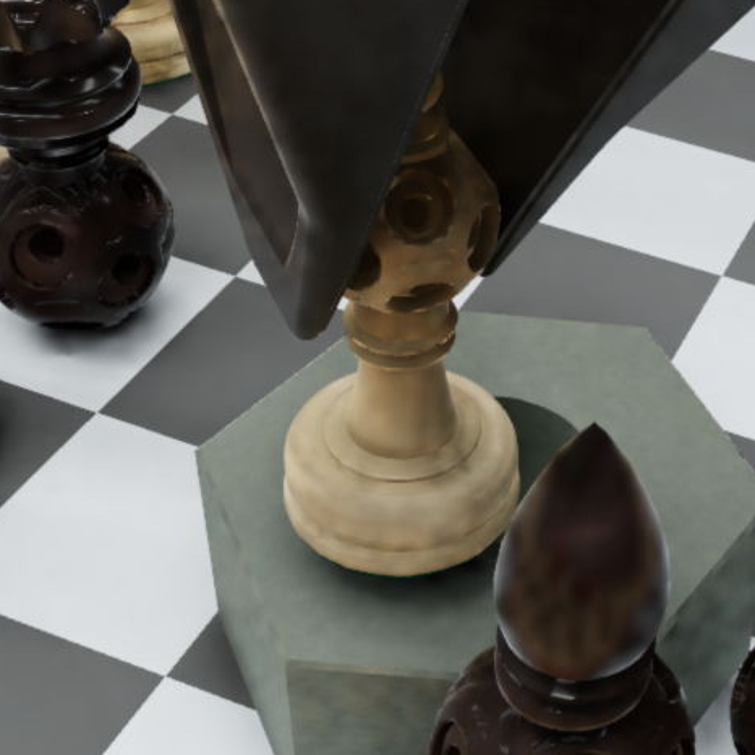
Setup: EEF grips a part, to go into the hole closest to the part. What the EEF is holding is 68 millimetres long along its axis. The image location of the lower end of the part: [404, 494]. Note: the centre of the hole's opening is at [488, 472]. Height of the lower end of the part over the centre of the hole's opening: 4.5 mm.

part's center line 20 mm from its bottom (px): [401, 372]
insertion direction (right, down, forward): [-0.10, 0.77, 0.63]
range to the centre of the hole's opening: 20.8 cm
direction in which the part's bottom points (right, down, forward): [-0.10, 0.77, 0.62]
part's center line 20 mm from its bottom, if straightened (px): [400, 373]
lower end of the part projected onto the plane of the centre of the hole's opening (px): [405, 519]

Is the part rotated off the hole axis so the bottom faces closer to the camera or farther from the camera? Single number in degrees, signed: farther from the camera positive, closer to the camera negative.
0

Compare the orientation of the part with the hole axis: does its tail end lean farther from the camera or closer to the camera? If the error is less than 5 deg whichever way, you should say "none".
none

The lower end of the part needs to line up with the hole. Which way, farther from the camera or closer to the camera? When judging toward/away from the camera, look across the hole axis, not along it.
farther

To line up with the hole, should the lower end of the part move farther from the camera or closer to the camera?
farther
